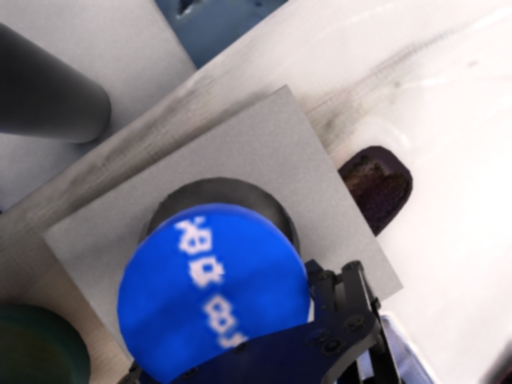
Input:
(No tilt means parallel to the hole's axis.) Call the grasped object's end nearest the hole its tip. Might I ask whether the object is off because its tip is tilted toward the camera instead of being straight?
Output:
Yes
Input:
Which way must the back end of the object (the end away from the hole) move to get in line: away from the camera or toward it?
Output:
Toward it
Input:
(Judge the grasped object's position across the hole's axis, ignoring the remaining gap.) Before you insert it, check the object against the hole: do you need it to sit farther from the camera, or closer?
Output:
Closer
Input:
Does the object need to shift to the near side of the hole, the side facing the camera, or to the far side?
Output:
near
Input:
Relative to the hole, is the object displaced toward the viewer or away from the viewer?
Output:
Away from the viewer
